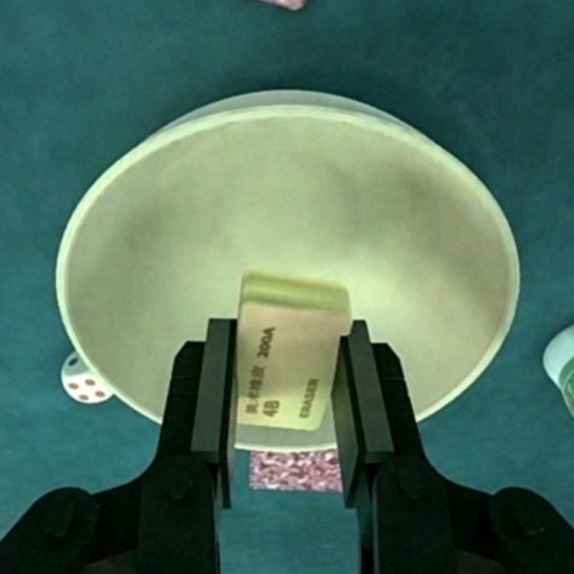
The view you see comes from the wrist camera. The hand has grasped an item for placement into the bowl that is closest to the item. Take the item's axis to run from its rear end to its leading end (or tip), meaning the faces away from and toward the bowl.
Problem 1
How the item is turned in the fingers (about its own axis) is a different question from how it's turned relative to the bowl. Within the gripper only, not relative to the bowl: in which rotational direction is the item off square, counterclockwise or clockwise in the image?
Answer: Clockwise
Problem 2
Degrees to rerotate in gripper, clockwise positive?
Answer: -7°
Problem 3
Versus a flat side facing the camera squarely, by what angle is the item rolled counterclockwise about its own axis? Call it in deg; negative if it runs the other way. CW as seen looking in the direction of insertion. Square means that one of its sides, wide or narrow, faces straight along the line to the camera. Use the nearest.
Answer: -9
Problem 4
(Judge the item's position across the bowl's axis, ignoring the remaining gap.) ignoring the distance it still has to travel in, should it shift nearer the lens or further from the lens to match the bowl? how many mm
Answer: nearer the lens, 1 mm
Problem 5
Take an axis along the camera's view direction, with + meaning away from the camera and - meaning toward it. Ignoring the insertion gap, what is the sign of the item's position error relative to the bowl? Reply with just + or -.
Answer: +
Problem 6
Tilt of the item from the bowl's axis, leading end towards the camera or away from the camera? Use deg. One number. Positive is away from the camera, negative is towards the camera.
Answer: 1
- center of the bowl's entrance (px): (287, 327)
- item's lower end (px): (283, 337)
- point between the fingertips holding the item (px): (286, 365)
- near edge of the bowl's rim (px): (286, 118)
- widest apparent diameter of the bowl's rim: 443 px
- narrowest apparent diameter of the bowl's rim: 325 px
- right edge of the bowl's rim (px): (501, 327)
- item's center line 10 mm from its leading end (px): (284, 366)
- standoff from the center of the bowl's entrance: 2 mm
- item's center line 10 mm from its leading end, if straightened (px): (283, 366)
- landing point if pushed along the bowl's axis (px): (283, 331)
